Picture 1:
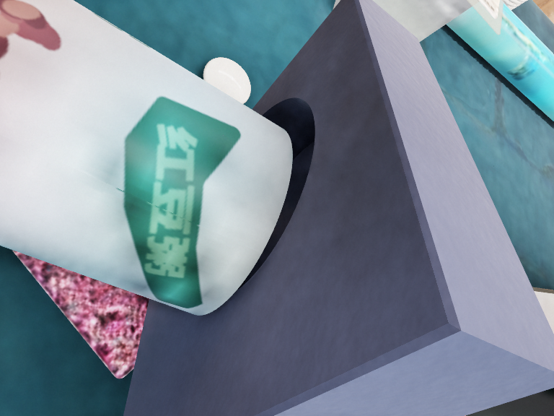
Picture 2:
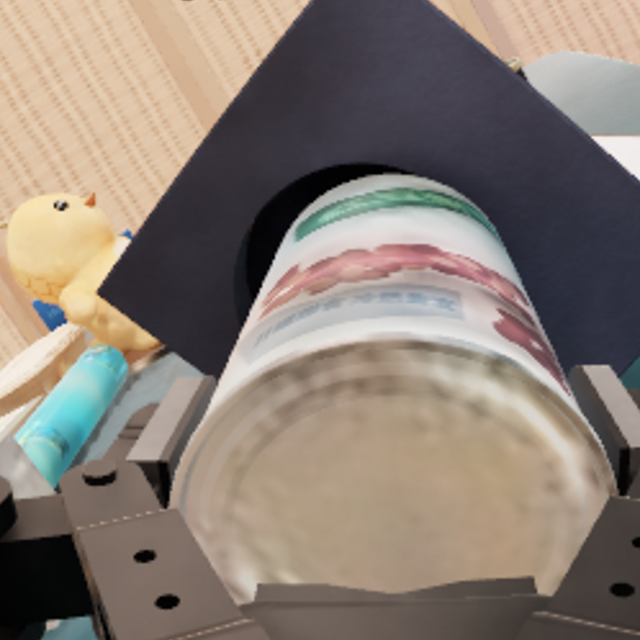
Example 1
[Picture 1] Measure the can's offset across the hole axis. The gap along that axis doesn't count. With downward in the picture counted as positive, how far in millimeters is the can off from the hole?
+8.2 mm
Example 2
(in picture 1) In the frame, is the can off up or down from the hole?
down
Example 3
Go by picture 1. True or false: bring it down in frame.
False
